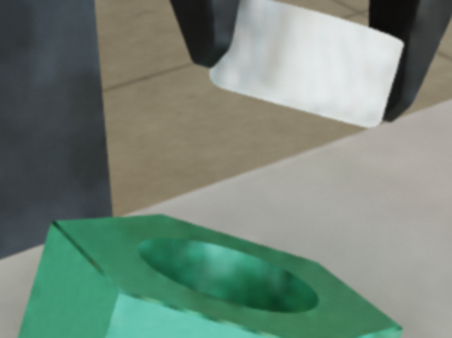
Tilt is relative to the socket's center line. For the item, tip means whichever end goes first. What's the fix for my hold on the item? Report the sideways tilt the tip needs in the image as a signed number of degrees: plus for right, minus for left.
-3°

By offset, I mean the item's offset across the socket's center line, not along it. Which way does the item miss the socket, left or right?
right

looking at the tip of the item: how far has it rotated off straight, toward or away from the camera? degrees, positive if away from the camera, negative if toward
-8°

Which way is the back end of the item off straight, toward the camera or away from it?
Away from the camera, by 8°.

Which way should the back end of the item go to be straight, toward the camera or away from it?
Toward the camera, by 8°.

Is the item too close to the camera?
No.

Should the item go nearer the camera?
Yes
